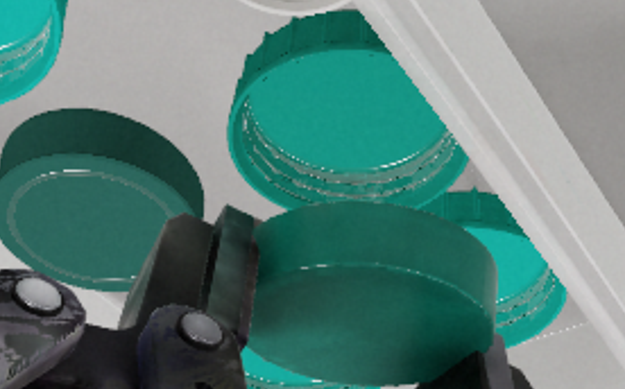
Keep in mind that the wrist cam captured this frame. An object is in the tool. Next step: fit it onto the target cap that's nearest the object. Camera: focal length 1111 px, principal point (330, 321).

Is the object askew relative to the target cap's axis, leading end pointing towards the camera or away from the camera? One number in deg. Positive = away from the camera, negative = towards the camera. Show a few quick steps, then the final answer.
If it were straight, the object would be seen about 52° from end-on
It's seen about 60° from end-on
Its tail end leans 60 - 52 = 8° away from the camera, so its leading end points towards the camera
Final answer: -8
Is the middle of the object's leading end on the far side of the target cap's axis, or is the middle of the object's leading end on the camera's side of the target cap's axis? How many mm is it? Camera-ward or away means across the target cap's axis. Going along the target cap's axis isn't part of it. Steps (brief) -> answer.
Leading end at (365, 274), target cap at (349, 145)
Gap along the axis ≈ 23.4 mm
Pushed straight on, it lands at (368, 166)
Its miss has a component of 20.6 px away from the camera
Scale that way ≈ 4.19 px/mm
Offset = 20.6 / 4.19 = 4.9 mm
Final answer: 4.9 mm to the far side
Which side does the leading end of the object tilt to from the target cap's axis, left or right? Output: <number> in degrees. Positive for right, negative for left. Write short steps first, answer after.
Leading end at (365, 274)
10 mm back along its center line: (361, 330)
If it were straight, that would be at (364, 326)
The difference has a component of 3.2 px left
At about 6.55 px/mm, that's 3.2 / 6.55 = 0.5 mm
Its tail end leans asin(0.5 / 10) = 3° that way, so its leading end points right
Final answer: 3
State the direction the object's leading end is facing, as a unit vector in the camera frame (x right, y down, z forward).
[0.09, -0.88, 0.46]
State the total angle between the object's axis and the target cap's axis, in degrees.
9
